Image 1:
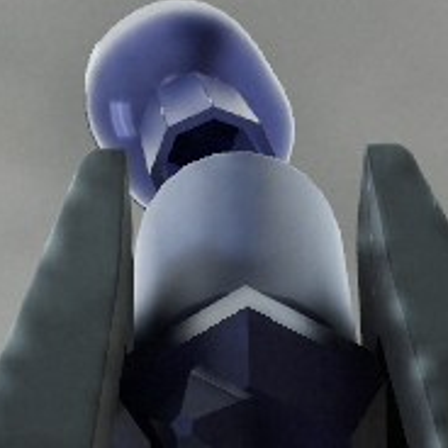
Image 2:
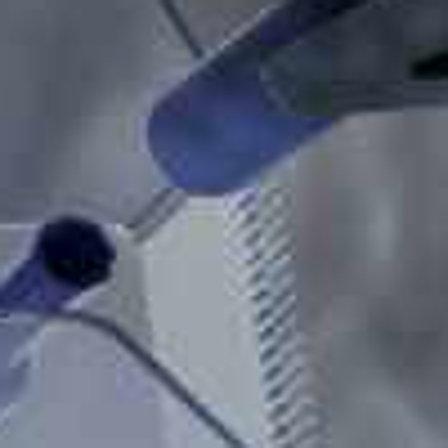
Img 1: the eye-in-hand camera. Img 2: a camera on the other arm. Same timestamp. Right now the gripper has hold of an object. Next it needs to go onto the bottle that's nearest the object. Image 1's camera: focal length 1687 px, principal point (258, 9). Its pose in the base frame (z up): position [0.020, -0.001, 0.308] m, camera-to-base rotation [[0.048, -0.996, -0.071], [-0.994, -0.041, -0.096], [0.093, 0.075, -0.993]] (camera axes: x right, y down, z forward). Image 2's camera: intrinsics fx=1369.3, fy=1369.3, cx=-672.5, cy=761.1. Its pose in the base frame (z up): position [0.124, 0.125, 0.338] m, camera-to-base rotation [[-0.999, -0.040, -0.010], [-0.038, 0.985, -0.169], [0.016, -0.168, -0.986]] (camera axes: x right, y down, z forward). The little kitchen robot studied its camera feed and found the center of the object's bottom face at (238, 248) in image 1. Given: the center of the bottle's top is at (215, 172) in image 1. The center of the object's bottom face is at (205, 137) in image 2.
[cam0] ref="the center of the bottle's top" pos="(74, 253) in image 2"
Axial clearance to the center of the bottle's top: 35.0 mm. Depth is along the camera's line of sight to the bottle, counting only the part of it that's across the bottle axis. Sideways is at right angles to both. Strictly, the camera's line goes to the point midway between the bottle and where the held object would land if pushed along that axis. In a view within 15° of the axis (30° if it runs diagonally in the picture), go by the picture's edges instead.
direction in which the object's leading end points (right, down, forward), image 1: [-0.03, -0.17, 0.99]
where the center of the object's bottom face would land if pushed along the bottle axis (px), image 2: (83, 253)
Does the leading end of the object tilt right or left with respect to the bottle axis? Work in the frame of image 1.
right
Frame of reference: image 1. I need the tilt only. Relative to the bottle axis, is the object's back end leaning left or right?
left
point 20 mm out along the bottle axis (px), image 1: (227, 202)
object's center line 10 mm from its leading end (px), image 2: (253, 101)
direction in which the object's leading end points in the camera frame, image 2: [-0.11, 0.10, 0.99]
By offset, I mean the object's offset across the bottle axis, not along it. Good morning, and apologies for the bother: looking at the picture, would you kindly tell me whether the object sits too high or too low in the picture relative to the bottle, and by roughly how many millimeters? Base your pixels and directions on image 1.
Too low, by 1.8 mm
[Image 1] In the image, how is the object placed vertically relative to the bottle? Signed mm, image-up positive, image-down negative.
-1.8 mm
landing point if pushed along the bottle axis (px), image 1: (215, 186)
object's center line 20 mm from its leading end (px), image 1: (242, 317)
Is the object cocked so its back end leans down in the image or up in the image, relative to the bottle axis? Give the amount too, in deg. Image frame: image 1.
5° down
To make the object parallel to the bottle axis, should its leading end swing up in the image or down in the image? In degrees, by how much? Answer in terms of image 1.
5° down
